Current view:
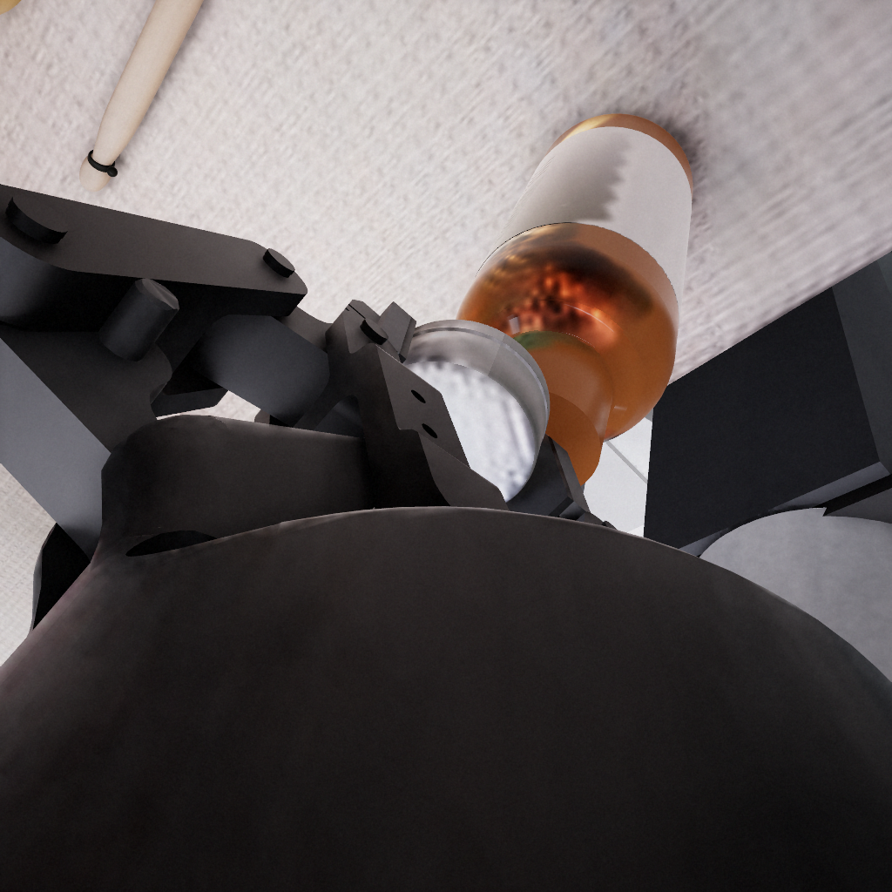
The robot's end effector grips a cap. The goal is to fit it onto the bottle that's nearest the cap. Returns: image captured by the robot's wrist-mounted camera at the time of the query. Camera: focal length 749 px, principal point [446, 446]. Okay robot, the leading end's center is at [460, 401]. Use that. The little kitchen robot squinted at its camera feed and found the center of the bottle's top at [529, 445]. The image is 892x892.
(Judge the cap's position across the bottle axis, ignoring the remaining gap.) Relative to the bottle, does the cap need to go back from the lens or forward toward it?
Back from the lens, 10 mm.
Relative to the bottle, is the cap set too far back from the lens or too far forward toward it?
Too far forward toward the lens, 10 mm.
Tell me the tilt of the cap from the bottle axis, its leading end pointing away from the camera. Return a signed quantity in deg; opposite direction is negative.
7
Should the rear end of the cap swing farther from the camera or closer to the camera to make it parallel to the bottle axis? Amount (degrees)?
7 degrees farther
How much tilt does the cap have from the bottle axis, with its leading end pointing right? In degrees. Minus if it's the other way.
-2
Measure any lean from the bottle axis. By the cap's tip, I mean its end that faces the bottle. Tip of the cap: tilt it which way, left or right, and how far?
2° to the right
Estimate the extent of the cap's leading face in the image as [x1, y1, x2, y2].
[374, 319, 549, 474]
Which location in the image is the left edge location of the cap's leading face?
[376, 374]
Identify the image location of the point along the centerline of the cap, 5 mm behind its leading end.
[456, 412]
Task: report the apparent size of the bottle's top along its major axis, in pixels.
141
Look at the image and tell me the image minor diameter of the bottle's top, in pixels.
107
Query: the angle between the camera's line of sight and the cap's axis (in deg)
32
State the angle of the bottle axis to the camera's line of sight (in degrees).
40
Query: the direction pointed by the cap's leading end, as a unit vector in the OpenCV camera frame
[0.19, -0.54, 0.82]
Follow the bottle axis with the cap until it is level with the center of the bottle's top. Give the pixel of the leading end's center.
[465, 388]
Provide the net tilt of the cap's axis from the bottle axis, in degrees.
7
